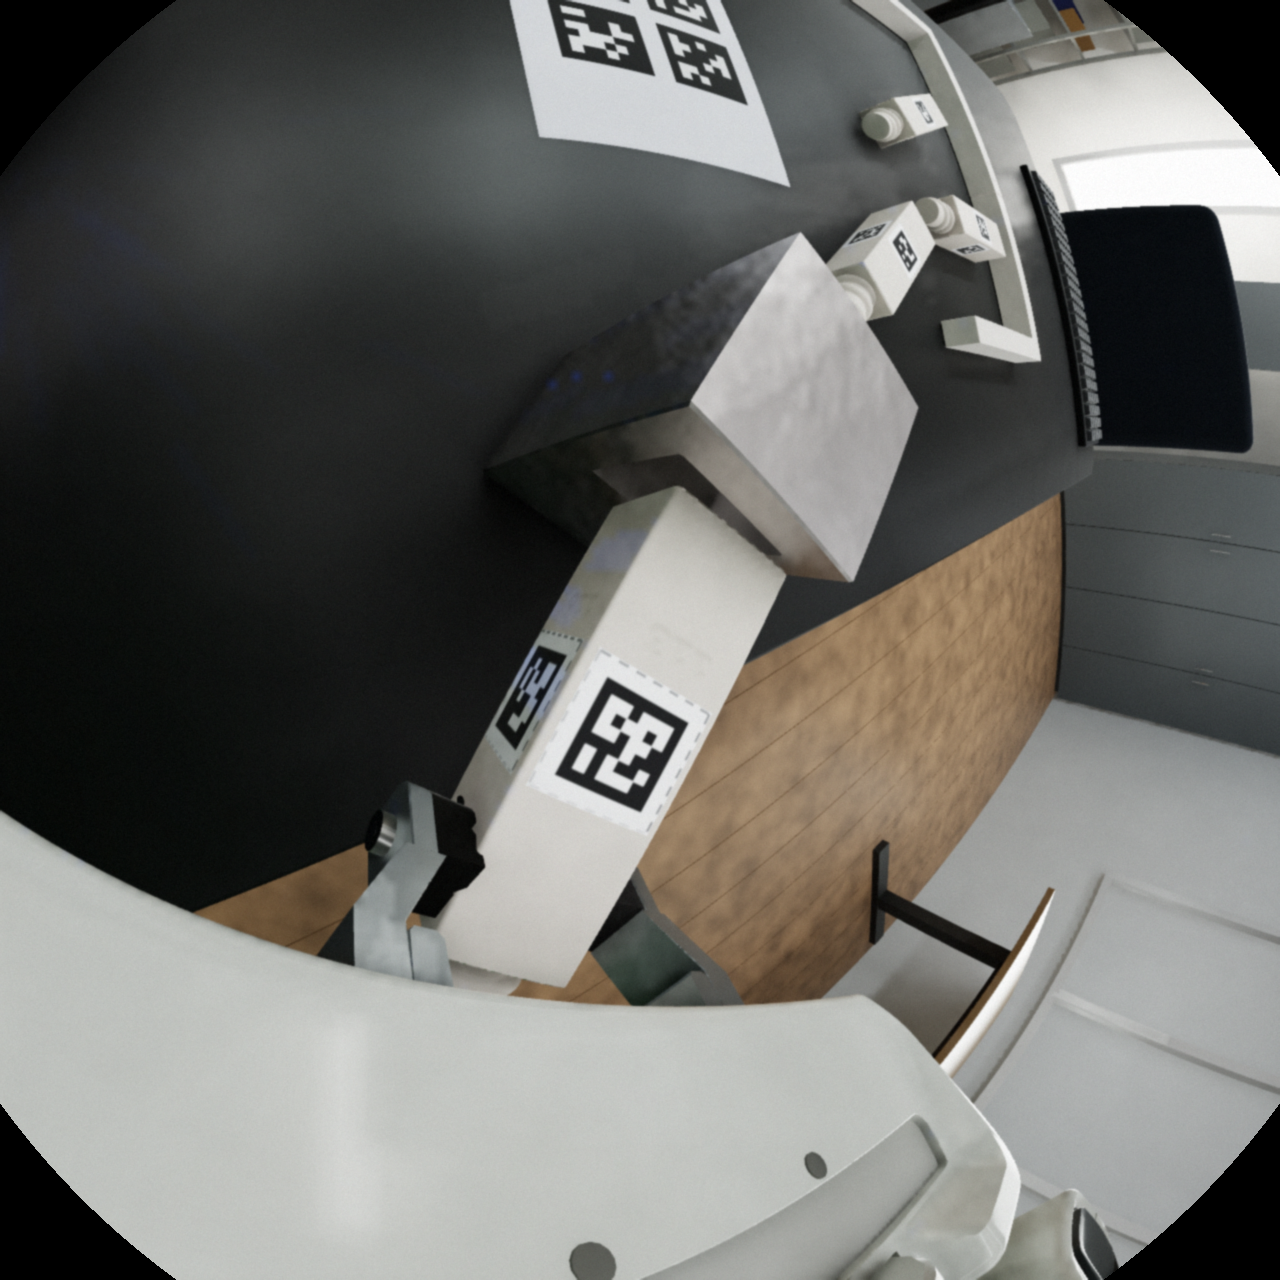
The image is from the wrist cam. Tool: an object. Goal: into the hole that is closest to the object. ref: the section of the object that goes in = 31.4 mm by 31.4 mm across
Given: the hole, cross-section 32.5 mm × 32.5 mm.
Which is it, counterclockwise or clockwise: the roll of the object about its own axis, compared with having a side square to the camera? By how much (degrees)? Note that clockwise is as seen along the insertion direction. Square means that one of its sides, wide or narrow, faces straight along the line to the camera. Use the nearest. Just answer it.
25° clockwise

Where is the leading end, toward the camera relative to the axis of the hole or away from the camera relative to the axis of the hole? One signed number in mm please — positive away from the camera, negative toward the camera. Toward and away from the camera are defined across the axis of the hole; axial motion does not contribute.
6.2

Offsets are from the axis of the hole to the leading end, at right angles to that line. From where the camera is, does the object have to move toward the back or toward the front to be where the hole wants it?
front

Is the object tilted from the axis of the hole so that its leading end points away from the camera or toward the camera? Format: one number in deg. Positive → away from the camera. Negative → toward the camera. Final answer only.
0

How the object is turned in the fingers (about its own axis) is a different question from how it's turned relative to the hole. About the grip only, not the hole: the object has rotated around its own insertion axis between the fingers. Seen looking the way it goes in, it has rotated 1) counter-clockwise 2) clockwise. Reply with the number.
1

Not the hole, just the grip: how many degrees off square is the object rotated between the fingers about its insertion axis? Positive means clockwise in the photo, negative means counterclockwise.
-10°

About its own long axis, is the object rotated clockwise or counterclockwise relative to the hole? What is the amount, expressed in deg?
9° counterclockwise

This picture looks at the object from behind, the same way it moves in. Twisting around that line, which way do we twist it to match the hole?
Clockwise.
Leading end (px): [696, 536]
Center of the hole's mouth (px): [684, 510]
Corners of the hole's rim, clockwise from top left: [591, 470], [680, 453], [783, 556], [686, 549]
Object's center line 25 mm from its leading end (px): [643, 634]
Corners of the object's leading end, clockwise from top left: [613, 505], [679, 482], [789, 573], [708, 575]
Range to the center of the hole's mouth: 11.6 cm
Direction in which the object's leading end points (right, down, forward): [0.47, -0.87, 0.14]
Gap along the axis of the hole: 1.6 mm
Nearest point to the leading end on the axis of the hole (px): [680, 515]
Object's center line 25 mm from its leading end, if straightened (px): [643, 634]
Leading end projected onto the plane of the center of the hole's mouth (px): [699, 530]
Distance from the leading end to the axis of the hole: 8.0 mm
